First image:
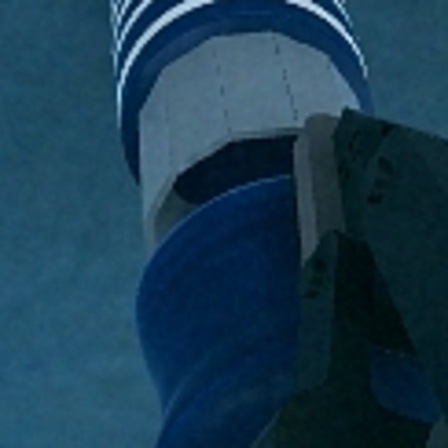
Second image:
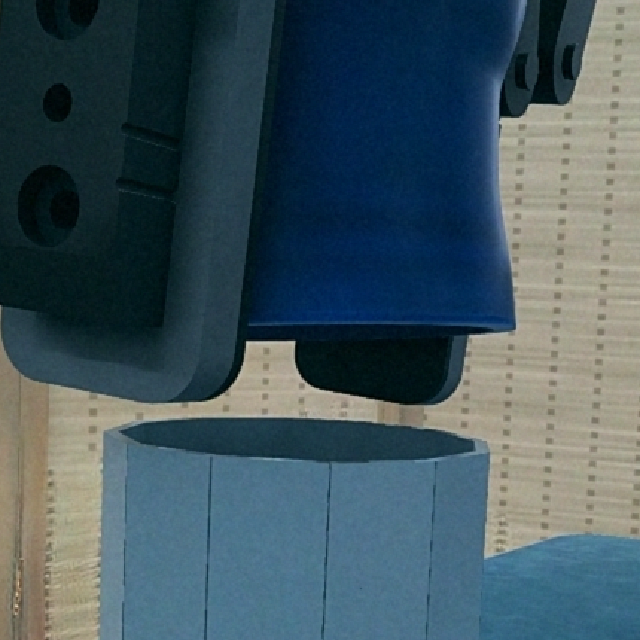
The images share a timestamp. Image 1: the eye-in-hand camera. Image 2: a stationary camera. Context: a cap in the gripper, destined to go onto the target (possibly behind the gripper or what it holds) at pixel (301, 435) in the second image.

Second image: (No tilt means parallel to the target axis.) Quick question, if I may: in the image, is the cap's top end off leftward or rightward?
It is off 4° leftward.

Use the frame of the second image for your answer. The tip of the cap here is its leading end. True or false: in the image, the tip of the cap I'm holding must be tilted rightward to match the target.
False

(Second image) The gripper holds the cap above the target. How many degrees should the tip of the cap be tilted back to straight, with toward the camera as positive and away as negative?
-3°

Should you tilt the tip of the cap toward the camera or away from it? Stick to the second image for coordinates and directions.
away

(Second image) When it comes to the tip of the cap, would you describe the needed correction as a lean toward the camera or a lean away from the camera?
Away

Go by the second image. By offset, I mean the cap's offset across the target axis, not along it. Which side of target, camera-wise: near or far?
Far.

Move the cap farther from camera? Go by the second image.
No
